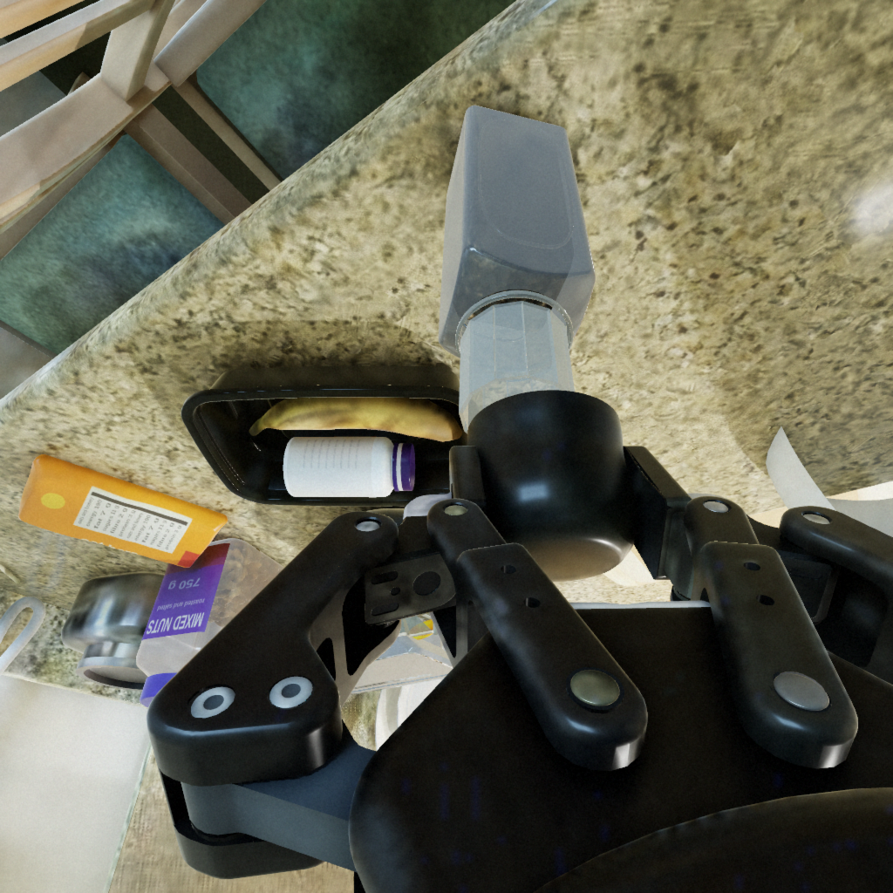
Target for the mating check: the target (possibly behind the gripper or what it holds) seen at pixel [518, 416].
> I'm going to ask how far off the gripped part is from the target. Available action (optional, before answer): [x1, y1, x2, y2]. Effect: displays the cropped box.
[330, 170, 780, 620]
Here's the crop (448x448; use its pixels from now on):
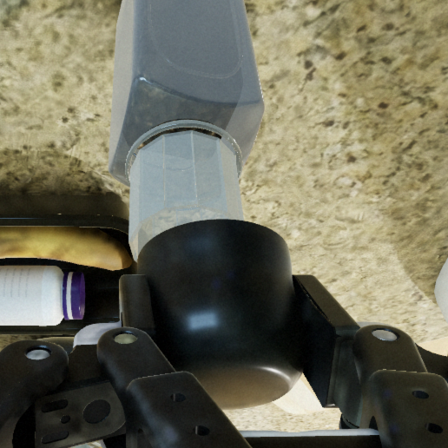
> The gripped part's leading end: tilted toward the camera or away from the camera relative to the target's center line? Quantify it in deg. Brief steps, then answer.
Leading end at [212, 262]
30 mm back along its center line: [218, 353]
If it were straight, that would be at [219, 347]
The difference has a component of 6.7 px away from the camera
At about 1.76 px/mm, that's 6.7 / 1.76 = 3.8 mm
Its rear end leans asin(3.8 / 30) = 7° that way, so its leading end points toward the camera
So: toward, 7°
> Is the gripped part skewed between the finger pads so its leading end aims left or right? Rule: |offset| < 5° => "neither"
neither
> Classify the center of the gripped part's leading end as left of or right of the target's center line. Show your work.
Leading end at [212, 262], target at [187, 245]
Gap along the axis ≈ 17.5 mm
Pushed straight on, it lands at [208, 220]
Its miss has a component of 22.4 px right
Scale that way ≈ 3.0 px/mm
Offset = 22.4 / 3.0 = 7.5 mm
So: right
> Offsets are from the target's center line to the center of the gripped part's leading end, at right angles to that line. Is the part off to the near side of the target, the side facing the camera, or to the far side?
near
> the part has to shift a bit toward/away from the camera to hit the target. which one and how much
away, 11.9 mm
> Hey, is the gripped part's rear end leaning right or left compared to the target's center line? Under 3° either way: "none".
none
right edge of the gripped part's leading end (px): [289, 257]
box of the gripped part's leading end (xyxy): [137, 219, 289, 296]
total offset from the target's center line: 14.0 mm
